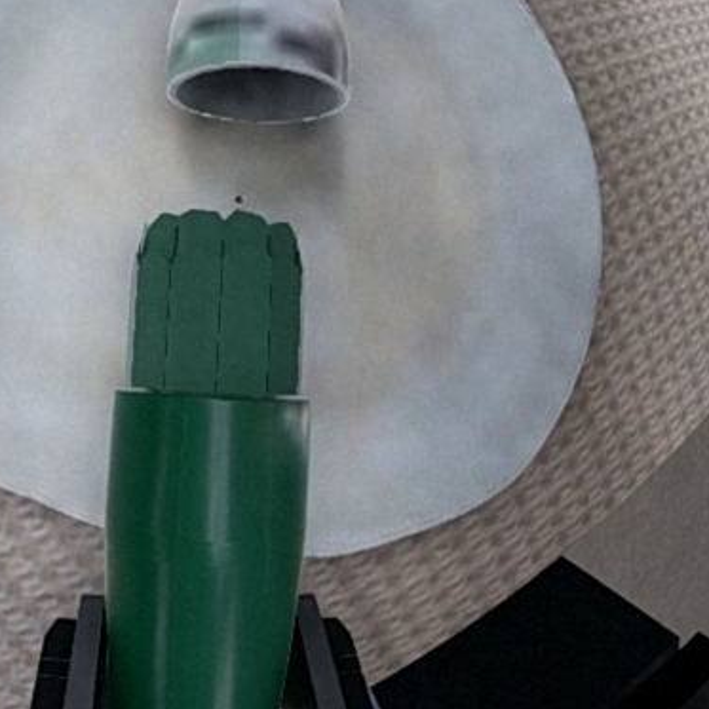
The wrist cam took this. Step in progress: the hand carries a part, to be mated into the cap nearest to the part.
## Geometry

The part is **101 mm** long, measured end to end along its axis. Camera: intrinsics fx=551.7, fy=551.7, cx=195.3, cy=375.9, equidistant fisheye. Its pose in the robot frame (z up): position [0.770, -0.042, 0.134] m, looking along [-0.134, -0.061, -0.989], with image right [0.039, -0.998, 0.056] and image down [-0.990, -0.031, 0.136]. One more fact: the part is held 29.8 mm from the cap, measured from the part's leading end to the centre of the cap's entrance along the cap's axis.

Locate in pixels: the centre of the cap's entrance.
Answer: [257, 97]
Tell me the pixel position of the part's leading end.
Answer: [220, 230]
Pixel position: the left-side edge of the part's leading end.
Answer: [143, 228]
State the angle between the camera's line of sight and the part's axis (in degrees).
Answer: 75
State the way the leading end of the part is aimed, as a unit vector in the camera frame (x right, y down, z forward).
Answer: [0.05, -1.00, 0.00]
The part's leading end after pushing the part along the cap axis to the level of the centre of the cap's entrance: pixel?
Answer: [226, 85]
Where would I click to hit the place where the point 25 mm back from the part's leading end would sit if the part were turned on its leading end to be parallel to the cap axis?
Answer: [215, 358]
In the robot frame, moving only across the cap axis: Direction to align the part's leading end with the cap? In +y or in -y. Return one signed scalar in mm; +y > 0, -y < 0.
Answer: -7.2
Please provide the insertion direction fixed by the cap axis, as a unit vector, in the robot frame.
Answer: [1.00, 0.00, 0.03]
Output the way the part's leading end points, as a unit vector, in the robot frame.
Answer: [0.99, -0.02, -0.14]
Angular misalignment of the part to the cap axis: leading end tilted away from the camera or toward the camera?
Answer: away
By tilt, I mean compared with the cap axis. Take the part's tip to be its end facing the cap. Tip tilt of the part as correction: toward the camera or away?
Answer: As correction, the tip should be tilted 10° toward the camera.
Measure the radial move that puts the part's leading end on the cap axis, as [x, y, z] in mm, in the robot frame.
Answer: [0.2, -7.2, -6.1]
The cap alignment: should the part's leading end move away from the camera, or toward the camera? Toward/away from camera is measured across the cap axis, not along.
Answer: away
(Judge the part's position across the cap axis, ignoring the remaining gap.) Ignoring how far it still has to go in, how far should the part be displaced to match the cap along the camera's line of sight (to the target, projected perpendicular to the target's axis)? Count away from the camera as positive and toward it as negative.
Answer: +6.9 mm
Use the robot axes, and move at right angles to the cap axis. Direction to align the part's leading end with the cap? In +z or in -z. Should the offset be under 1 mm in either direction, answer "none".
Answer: -z
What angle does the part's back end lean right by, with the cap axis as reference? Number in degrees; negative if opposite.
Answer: 0
